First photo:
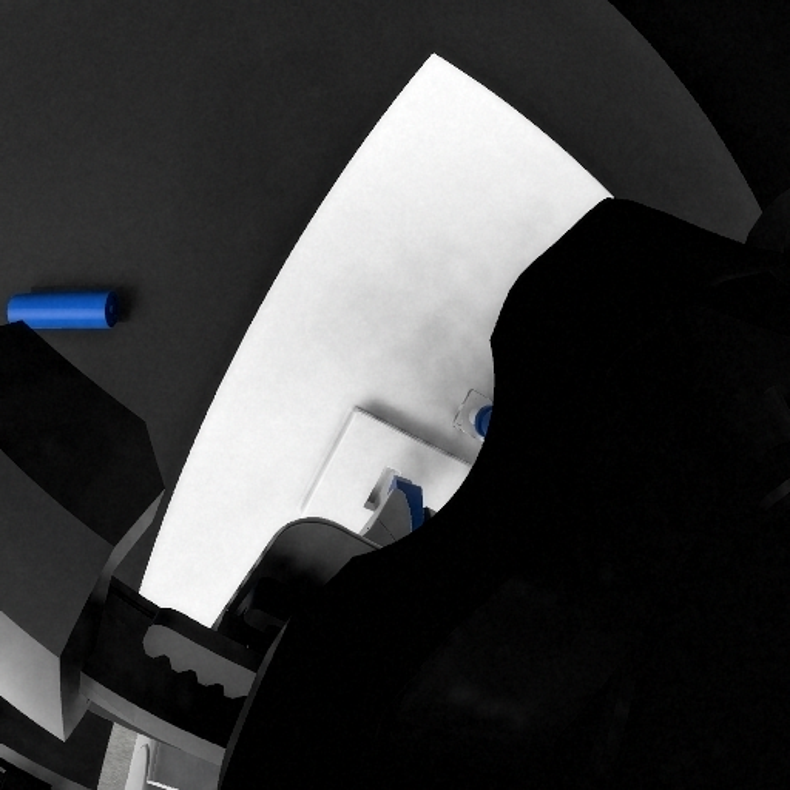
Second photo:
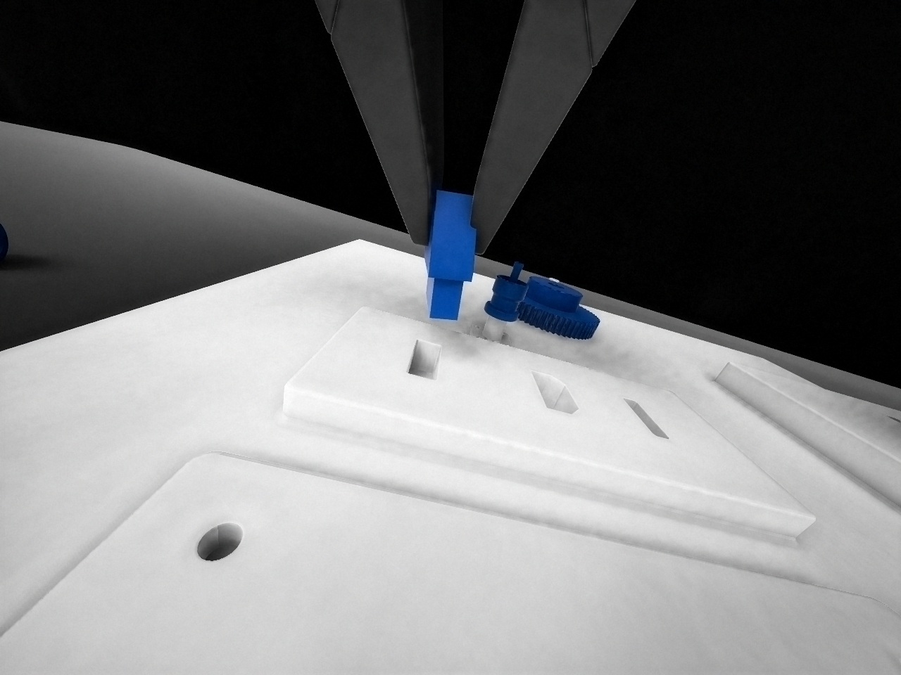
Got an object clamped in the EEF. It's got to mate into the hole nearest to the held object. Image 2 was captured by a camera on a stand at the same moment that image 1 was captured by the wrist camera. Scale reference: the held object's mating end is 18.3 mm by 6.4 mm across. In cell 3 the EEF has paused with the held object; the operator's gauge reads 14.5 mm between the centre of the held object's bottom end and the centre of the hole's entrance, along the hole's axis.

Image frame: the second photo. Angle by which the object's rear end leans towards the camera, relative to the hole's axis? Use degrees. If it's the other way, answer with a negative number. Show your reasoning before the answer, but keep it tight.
If it were straight, the object would be seen about 72° from end-on
It's seen about 71° from end-on
Its rear end leans 72 - 71 = 1° closer to the camera, so its leading end points farther from the camera
Answer: 1
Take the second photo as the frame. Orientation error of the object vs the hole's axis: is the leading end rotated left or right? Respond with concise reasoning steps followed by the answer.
Leading end at [440, 305]
20 mm back along its center line: [451, 222]
If it were straight, that would be at [462, 225]
The difference has a component of 11.9 px left
At about 4.4 px/mm, that's 11.9 / 4.4 = 2.7 mm
Its rear end leans asin(2.7 / 20) = 8° that way, so its leading end points right
Answer: right
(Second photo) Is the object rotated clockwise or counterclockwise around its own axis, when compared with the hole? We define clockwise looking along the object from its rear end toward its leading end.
counterclockwise
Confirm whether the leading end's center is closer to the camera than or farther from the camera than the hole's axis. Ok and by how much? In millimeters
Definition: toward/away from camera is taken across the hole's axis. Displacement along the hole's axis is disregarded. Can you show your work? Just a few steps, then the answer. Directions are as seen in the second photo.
The second photo: leading end at [440, 305], hole at [426, 357]
The first photo: leading end at [394, 499], hole at [382, 490]
Let g be the gap along the axis, d the offset away from the second photo's camera, and s the offset to the right in the second photo
s ≈ -0.2 mm
In the second photo it looks 13.7 mm out along the axis: 0.88 g + 0.47 d = 13.7
In the first photo it looks 1.8 mm across the axis (right is positive): 0.87 d + 0.5 s = 1.8
Solving: g = 14.4 mm, d = 2.2 mm
Answer: 2.2 mm farther
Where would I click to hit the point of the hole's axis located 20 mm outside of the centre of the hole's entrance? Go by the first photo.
[395, 510]
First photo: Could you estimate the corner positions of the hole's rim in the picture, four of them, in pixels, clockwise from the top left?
[386, 465], [401, 473], [379, 513], [363, 507]
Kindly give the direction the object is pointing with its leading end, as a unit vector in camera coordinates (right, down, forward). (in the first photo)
[-0.14, -0.12, 0.98]
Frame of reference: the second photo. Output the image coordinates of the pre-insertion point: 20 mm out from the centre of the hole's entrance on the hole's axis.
[446, 287]
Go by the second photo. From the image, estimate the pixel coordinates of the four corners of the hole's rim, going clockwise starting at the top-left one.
[417, 338], [441, 345], [436, 380], [406, 372]
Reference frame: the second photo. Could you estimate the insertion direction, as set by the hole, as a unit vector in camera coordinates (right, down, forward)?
[-0.27, 0.88, 0.39]
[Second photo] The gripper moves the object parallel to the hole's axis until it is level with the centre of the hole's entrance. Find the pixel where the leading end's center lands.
[426, 353]
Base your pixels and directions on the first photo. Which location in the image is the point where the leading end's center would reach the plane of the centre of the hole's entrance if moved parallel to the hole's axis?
[384, 485]
